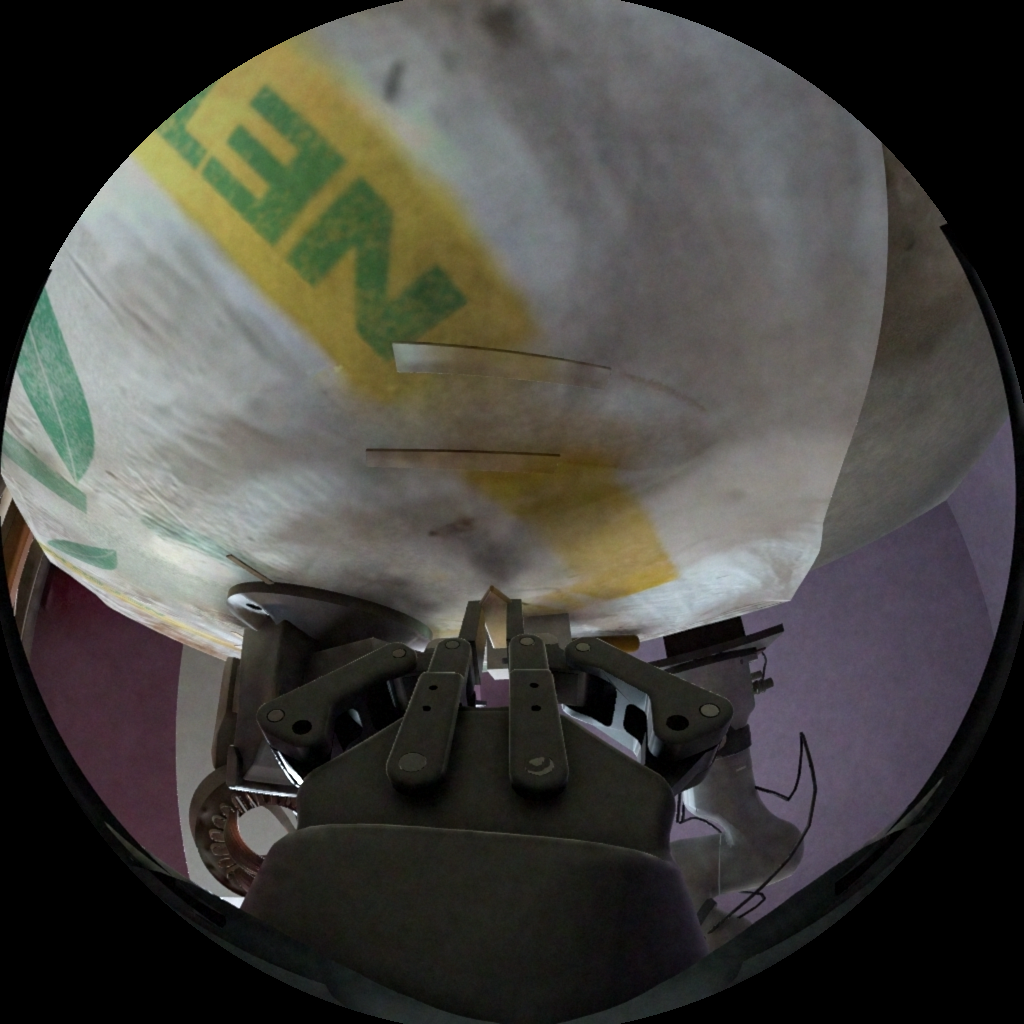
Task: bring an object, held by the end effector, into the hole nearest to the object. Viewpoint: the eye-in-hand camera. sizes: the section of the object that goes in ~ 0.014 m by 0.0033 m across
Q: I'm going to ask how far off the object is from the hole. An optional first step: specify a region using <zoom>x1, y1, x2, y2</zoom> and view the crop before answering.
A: <zoom>460, 600, 560, 700</zoom>
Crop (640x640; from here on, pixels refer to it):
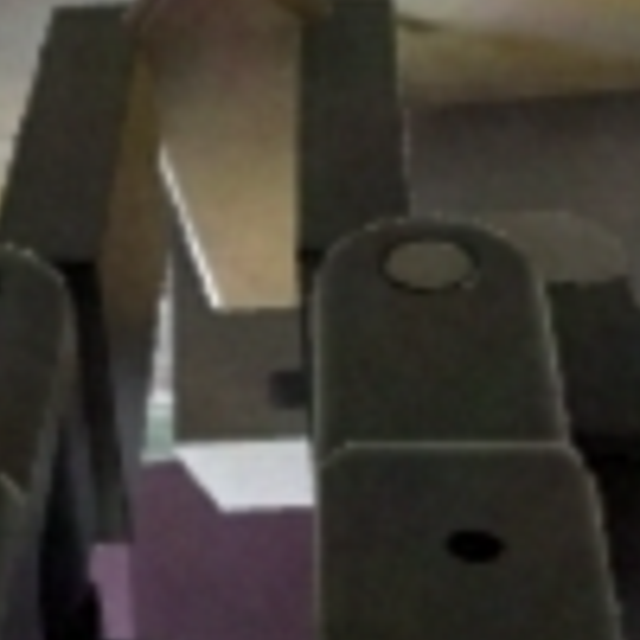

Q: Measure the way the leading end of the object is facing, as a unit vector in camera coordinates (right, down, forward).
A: [0.06, 0.64, 0.77]

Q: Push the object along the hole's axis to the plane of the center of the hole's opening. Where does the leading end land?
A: [305, 342]

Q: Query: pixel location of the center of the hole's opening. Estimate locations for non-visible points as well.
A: [340, 386]

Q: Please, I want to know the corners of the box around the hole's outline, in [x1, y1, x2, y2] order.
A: [266, 361, 416, 410]

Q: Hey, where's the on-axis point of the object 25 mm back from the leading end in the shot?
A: [263, 198]

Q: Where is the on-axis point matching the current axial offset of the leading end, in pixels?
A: [325, 340]

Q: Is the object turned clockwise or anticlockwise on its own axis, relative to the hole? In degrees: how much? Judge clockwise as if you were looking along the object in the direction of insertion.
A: 1° clockwise

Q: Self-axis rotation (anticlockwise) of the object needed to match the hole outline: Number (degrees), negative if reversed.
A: 1

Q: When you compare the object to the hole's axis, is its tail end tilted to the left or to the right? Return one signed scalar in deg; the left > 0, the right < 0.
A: -1

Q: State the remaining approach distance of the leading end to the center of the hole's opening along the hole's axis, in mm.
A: Hard to tell when looking along the axis: probably 8 to 33 mm. A side view would settle it.

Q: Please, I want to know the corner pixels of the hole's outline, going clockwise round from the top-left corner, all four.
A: [266, 370], [413, 361], [416, 400], [267, 410]

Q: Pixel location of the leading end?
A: [286, 293]

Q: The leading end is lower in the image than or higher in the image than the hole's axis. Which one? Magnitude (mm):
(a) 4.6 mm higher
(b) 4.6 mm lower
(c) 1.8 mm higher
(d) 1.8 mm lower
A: a

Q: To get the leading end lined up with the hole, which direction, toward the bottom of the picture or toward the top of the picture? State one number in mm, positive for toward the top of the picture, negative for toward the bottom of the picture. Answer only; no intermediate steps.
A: -4.6

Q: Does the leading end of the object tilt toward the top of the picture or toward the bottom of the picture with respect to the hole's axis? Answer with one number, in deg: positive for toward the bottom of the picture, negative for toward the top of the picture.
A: 5

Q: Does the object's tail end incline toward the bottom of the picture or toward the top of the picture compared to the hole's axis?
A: up
